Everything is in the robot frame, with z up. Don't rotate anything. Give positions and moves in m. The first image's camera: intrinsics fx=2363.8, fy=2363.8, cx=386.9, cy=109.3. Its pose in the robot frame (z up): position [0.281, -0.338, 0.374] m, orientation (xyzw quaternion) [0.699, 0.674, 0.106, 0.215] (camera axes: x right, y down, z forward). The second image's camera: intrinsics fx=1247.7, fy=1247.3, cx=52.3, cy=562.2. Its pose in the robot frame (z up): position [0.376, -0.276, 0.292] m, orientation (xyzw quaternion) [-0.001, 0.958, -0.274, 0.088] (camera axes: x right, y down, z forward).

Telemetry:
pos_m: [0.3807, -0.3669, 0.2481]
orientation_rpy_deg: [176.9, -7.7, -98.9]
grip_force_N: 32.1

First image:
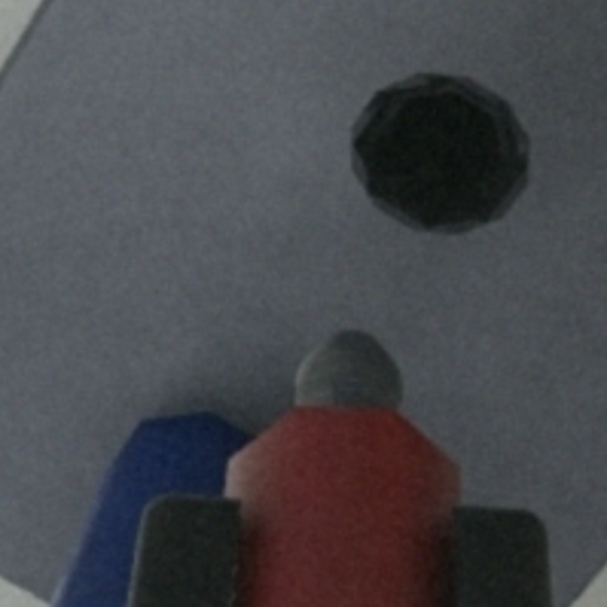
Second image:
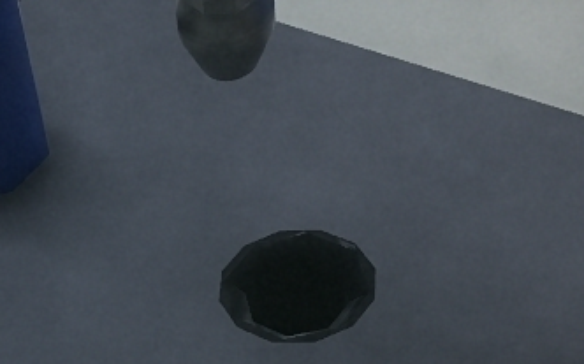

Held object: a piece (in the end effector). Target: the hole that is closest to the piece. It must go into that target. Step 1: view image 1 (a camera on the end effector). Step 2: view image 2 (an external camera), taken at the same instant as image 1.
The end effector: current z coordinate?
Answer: 0.2481 m

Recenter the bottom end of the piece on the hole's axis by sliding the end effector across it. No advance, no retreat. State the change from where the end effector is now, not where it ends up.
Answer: [-0.0053, 0.0043, 0.0000]

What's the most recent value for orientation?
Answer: [176.9, -7.7, -98.9]
